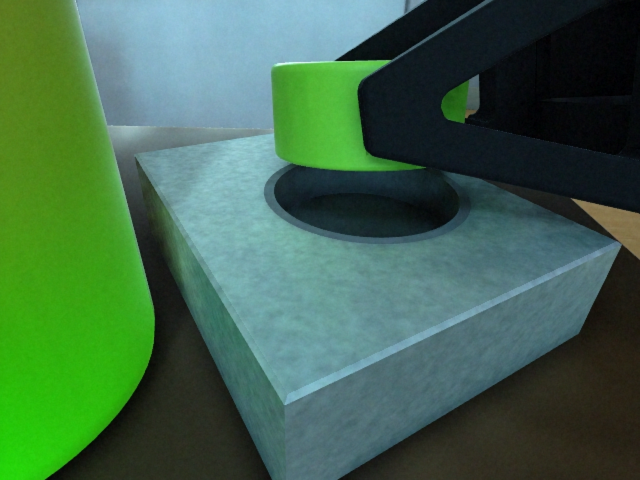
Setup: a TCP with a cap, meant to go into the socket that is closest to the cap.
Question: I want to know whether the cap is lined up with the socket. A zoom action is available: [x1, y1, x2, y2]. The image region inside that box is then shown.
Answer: [140, 0, 500, 360]
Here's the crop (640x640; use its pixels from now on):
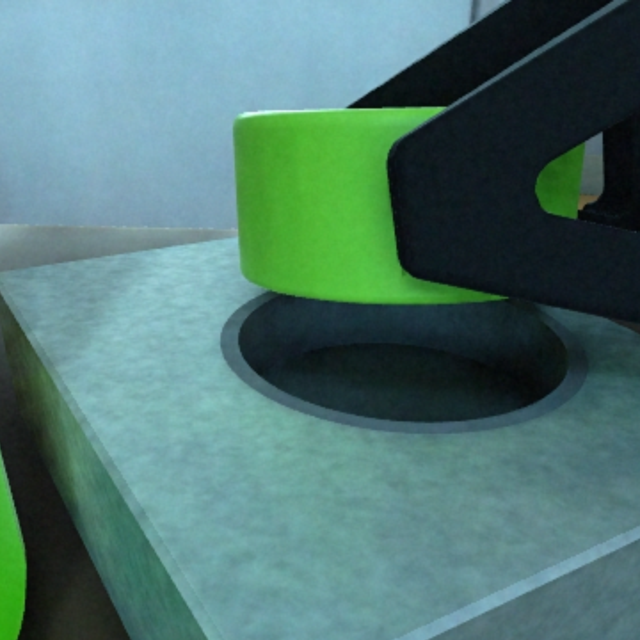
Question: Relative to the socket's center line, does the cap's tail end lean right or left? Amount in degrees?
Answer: left, 4°
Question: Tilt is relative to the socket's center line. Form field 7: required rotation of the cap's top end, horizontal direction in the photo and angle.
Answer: Right, 4°
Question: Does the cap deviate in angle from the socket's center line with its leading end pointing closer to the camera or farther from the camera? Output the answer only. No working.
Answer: closer
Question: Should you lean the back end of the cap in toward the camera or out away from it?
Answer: toward
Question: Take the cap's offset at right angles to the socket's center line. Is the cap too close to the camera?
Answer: No.
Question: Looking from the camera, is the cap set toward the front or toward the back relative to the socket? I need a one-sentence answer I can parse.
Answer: It is set toward the back.
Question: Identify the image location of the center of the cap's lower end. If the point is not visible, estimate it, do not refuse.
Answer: (401, 270)
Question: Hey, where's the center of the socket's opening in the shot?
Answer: (401, 337)
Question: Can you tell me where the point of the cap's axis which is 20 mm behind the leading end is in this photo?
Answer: (405, 126)
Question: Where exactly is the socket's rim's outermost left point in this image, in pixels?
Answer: (241, 324)
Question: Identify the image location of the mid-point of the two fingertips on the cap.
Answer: (348, 189)
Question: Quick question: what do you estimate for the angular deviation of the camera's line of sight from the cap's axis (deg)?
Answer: 80°
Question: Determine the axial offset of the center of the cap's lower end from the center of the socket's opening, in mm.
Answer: 9.2 mm
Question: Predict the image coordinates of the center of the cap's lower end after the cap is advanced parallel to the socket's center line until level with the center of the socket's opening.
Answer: (396, 326)
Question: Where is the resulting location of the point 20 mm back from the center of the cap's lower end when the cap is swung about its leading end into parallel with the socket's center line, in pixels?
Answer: (414, 128)
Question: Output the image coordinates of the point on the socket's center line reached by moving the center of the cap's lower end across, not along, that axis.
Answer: (406, 280)
